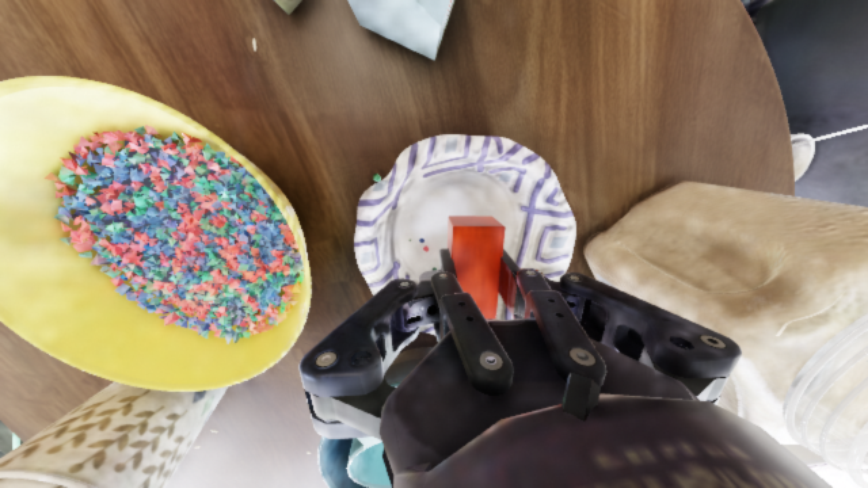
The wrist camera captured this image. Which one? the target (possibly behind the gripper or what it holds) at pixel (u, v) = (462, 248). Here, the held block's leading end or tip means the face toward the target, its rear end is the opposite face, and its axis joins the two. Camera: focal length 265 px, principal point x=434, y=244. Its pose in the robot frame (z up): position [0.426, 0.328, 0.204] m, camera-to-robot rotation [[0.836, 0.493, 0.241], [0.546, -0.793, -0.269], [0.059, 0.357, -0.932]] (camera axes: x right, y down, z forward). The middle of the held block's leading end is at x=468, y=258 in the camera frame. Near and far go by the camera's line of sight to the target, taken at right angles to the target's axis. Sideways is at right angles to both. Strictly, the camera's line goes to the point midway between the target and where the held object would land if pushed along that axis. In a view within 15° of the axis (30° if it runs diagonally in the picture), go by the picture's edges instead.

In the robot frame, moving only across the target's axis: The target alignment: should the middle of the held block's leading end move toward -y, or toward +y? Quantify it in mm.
+y, 2.4 mm
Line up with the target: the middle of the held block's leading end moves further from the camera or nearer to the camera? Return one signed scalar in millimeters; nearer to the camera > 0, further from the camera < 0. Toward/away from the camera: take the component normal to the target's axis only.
5.6
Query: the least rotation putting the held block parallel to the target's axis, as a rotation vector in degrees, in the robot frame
[2, 2, 0]
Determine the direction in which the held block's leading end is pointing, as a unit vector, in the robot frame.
[0.04, -0.04, -1.00]
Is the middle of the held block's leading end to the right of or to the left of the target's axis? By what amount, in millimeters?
right, 0.8 mm
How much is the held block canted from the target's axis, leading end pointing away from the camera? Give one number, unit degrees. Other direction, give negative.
3
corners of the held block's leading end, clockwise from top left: x=448, y=215, x=492, y=215, x=485, y=296, x=445, y=297
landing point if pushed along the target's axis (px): x=466, y=255
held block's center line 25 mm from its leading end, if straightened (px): x=475, y=275
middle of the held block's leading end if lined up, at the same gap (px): x=463, y=251
